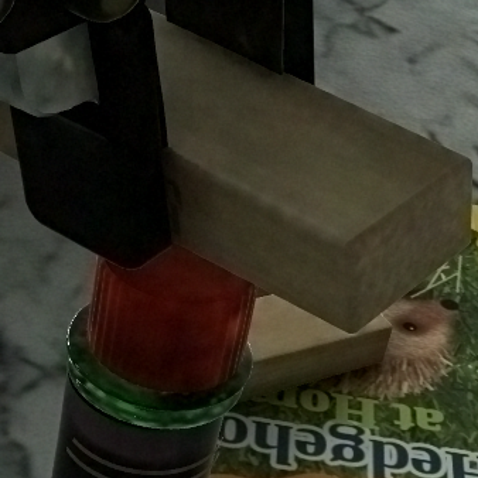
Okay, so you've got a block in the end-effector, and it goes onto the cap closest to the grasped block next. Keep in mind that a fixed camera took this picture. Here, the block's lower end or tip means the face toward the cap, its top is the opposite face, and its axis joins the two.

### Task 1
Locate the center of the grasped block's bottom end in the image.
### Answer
(198, 186)

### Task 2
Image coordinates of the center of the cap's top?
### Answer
(181, 253)

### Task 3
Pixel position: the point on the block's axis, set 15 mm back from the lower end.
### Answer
(192, 94)

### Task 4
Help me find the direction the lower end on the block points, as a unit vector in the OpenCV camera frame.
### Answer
[-0.08, 0.77, 0.64]

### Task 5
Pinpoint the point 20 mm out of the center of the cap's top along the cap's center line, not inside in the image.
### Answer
(205, 136)

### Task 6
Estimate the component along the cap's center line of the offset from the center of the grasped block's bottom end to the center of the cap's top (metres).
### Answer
0.0119 m

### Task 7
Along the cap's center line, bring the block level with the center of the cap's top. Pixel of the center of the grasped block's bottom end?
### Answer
(184, 254)

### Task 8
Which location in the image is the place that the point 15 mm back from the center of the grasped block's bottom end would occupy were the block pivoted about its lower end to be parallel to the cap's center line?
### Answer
(217, 94)

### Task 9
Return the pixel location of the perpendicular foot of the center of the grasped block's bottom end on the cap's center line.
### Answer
(195, 185)

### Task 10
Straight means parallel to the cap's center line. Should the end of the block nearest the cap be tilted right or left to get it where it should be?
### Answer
left

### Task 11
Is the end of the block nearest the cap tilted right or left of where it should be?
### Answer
right

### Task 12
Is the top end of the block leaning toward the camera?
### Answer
Yes

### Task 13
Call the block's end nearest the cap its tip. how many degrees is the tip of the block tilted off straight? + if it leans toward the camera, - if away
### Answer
-3°

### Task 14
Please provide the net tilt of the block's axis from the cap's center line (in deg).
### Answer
13°
